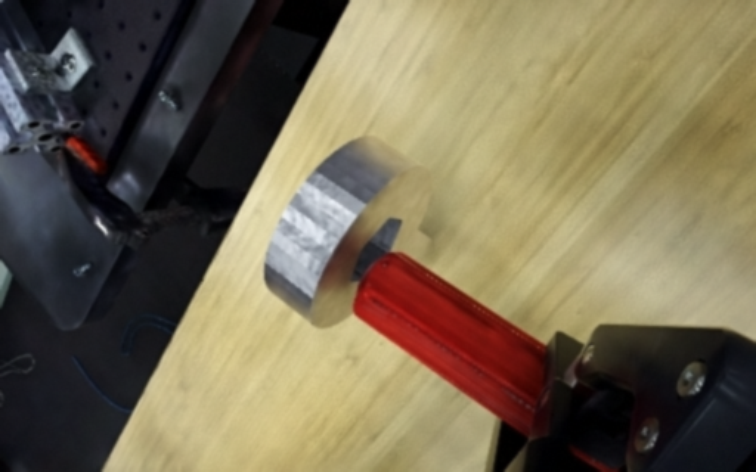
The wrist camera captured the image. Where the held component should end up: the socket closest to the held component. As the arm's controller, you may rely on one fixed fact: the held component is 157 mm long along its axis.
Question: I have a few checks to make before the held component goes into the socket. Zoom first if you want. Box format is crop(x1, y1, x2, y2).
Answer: crop(250, 120, 560, 430)
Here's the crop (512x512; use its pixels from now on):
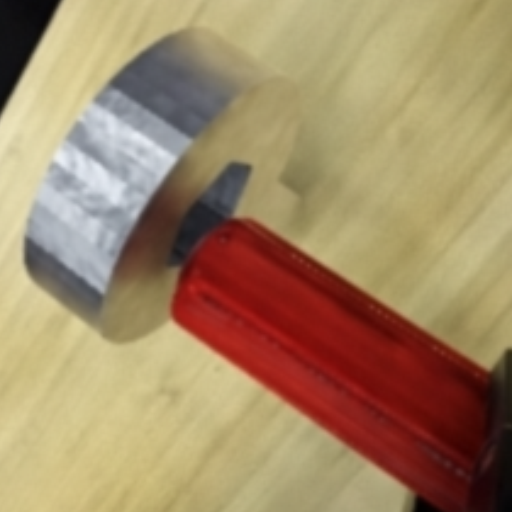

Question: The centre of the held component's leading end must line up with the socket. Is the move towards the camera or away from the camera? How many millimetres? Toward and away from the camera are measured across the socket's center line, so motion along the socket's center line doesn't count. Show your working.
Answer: Leading end at x=193, y=255, socket at x=210, y=215
Gap along the axis ≈ 2.9 mm
Pushed straight in, it lands at x=182, y=248
Its miss has a component of 4.0 px towards the camera
Scale that way ≈ 1.38 px/mm
Offset = 4.0 / 1.38 = 2.9 mm
Final answer: 2.9 mm away

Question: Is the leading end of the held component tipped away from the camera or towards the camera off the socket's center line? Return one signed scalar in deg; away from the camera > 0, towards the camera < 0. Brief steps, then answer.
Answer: If it were straight, the held component would be seen about 73° from end-on
It's seen about 75° from end-on
Its tail end leans 75 - 73 = 2° away from the camera, so its leading end points towards the camera
Final answer: -2

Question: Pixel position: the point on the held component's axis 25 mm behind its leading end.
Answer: x=289, y=321

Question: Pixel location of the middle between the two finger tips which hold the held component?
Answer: x=500, y=445

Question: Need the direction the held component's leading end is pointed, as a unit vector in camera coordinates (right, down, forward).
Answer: [-0.81, -0.52, 0.28]

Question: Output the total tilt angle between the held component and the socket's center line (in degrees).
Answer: 2
